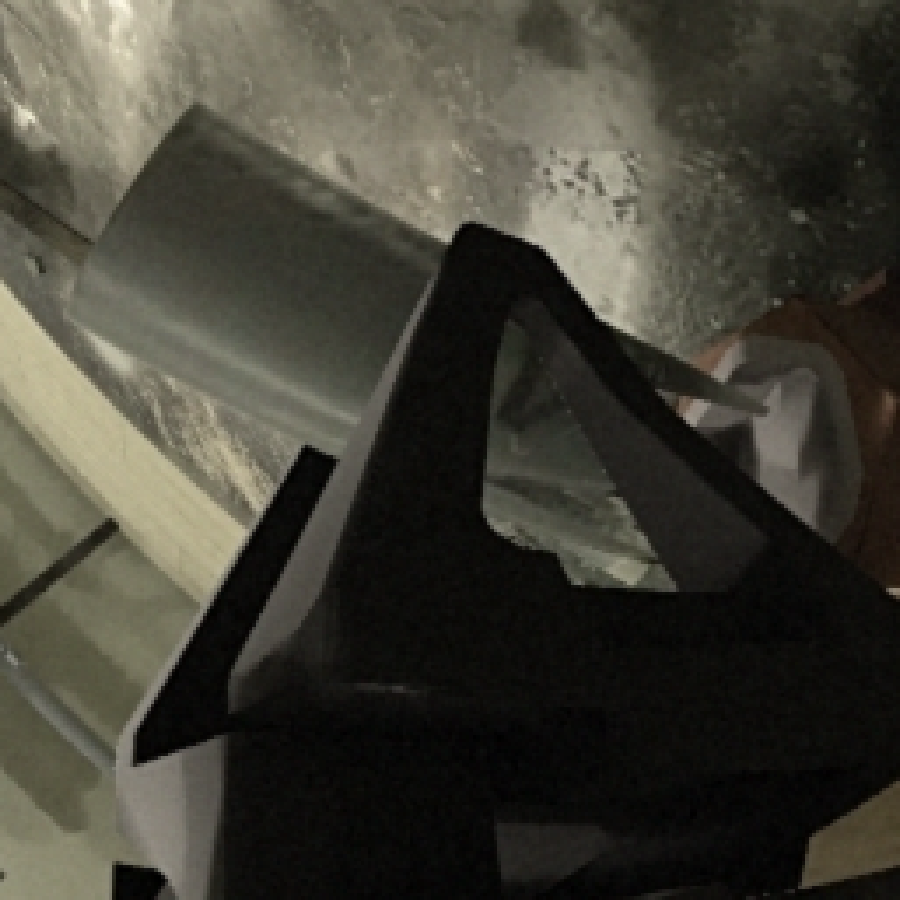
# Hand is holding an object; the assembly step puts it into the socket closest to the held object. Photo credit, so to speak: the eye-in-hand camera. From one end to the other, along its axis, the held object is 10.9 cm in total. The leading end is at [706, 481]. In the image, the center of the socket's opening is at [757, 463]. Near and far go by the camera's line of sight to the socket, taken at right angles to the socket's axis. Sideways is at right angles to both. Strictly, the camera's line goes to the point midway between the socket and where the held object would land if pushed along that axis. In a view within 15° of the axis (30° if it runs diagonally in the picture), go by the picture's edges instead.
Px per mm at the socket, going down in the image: 5.1
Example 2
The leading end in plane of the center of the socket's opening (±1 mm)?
No
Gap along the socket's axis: 1.19 cm
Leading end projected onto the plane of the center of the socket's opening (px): [753, 485]
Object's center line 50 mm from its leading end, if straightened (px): [454, 446]
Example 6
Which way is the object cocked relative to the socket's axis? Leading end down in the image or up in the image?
Down
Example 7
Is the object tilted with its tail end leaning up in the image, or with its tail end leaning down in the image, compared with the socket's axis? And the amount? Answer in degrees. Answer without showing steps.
Up, 11.0 deg
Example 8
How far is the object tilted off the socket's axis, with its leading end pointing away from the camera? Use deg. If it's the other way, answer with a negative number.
-1.2
